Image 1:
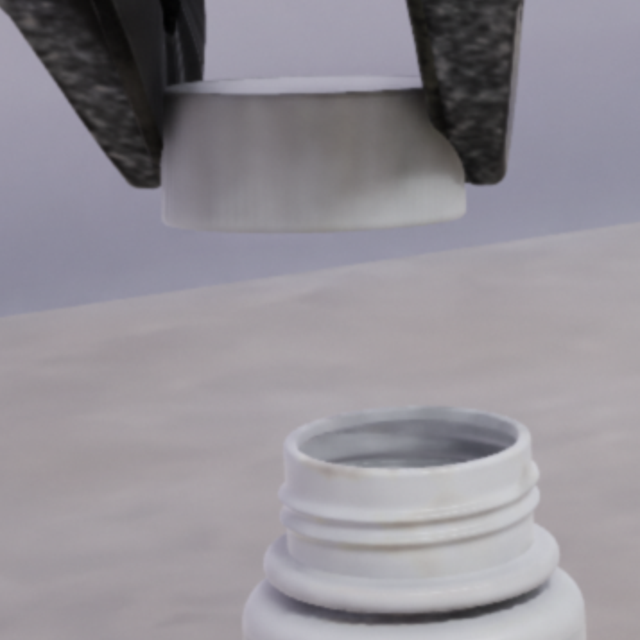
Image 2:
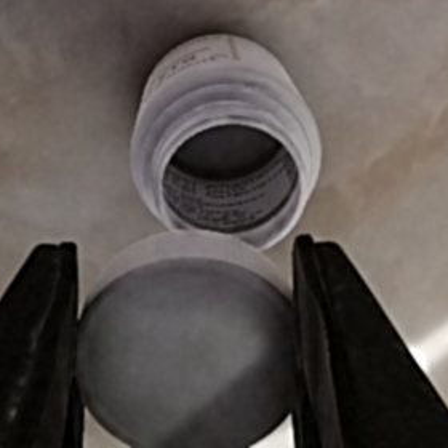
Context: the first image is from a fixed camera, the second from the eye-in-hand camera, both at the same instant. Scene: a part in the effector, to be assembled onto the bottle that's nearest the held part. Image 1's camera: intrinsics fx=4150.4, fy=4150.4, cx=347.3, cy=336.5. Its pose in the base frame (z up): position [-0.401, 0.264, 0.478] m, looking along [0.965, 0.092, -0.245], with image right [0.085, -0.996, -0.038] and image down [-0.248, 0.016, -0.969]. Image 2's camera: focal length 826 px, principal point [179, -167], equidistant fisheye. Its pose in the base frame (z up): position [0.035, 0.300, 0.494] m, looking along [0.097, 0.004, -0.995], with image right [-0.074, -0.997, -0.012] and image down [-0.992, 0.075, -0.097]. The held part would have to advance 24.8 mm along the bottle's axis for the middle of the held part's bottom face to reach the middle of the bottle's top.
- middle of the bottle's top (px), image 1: [407, 437]
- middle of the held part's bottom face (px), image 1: [313, 218]
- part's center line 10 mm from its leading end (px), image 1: [311, 112]
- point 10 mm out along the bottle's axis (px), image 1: [403, 338]
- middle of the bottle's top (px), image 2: [231, 189]
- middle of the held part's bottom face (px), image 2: [190, 328]
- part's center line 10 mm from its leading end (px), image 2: [190, 357]
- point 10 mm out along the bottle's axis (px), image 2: [234, 211]
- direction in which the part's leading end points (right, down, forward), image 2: [0.02, 0.22, 0.98]
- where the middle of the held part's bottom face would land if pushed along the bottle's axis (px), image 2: [190, 256]
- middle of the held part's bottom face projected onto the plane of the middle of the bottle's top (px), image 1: [324, 470]
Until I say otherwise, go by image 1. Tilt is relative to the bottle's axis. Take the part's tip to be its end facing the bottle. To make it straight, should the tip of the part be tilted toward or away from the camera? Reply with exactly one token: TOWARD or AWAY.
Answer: AWAY
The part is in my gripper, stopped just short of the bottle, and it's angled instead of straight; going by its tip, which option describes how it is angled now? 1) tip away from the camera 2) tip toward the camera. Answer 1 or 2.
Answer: 2
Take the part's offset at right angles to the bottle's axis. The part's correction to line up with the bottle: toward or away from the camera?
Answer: Away
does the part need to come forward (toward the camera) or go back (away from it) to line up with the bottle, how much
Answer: back, 10.6 mm
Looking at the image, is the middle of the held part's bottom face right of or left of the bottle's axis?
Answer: left
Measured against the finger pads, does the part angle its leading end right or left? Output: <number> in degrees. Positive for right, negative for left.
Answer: 0
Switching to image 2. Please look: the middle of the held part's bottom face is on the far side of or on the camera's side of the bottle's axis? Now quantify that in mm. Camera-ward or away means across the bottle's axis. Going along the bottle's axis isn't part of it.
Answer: far side, 11.4 mm
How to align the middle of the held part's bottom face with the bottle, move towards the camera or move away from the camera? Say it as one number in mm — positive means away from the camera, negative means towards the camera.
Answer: -11.4
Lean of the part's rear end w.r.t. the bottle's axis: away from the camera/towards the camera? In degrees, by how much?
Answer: towards, 7°
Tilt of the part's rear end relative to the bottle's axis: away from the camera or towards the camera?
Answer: towards
